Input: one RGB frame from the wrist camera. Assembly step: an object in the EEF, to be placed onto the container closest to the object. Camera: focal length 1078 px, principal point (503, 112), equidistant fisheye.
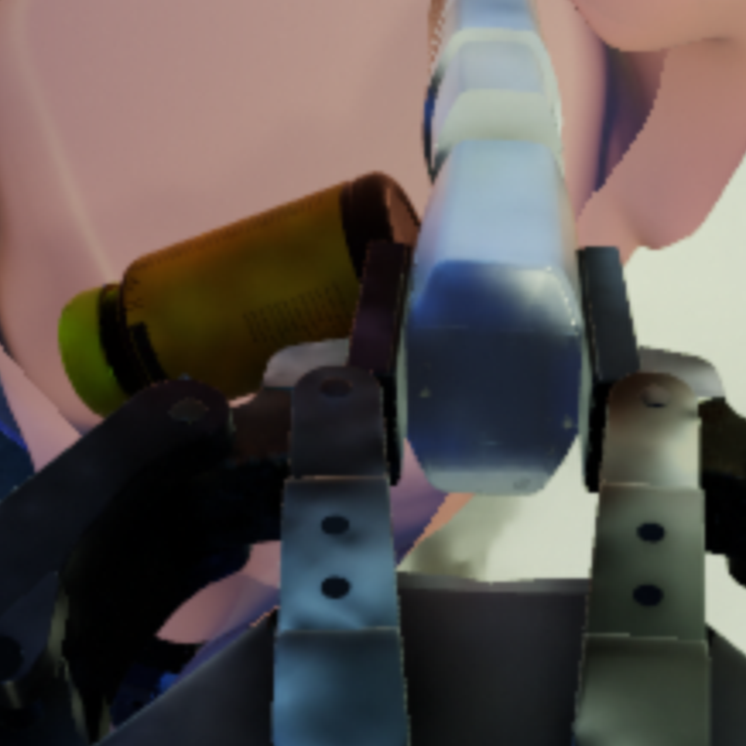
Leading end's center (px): (497, 249)
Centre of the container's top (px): (497, 189)
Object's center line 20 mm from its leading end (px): (495, 305)
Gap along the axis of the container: 4.4 mm
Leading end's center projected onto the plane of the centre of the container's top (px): (496, 237)

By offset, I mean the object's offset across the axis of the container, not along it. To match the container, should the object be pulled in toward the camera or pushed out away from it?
Pulled in

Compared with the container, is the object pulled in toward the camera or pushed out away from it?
Pushed out

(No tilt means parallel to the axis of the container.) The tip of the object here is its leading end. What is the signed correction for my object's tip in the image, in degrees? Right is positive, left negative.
-3°

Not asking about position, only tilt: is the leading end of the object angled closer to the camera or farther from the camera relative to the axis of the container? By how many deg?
2° farther
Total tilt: 4°
